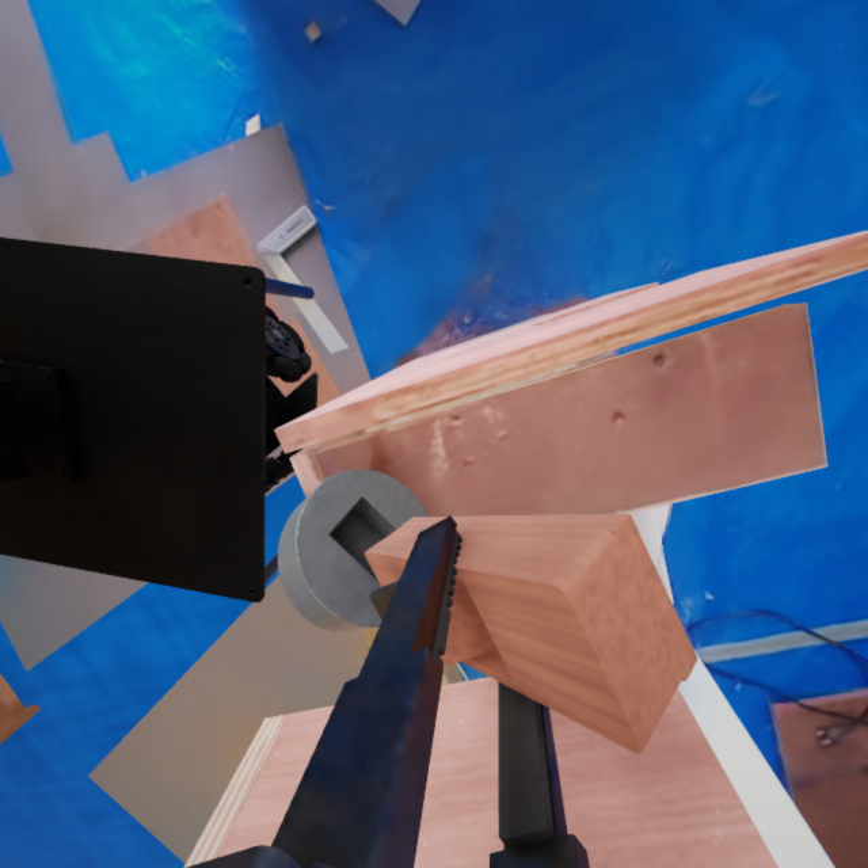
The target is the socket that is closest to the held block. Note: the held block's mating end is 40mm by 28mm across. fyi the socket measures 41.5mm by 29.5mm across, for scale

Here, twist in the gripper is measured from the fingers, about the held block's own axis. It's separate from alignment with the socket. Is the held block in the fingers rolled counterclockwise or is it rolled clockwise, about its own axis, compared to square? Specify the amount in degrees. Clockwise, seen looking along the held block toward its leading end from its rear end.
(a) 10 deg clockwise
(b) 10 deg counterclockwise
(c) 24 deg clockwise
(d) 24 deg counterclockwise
a
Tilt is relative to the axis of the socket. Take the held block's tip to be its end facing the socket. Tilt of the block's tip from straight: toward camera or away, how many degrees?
Away, 11°
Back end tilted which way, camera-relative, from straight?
Toward the camera.
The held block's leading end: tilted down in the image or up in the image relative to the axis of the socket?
Up
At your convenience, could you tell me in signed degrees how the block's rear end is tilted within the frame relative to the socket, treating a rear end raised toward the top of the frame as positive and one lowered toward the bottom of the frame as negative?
-14°
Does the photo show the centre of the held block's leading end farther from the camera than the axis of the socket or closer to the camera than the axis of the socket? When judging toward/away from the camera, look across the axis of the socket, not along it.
Closer
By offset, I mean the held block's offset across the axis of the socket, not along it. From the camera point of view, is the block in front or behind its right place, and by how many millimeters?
In front, 10.8 mm
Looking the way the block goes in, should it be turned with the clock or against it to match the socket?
Against it
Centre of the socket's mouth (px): (374, 541)
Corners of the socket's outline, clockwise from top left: (362, 496), (414, 547), (386, 589), (328, 534)
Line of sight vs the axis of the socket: 31 deg
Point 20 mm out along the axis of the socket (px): (392, 530)
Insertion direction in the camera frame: [-0.57, 0.45, 0.69]
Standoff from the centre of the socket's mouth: 35.8 mm
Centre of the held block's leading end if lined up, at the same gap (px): (409, 521)
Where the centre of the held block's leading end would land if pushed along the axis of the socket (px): (372, 587)
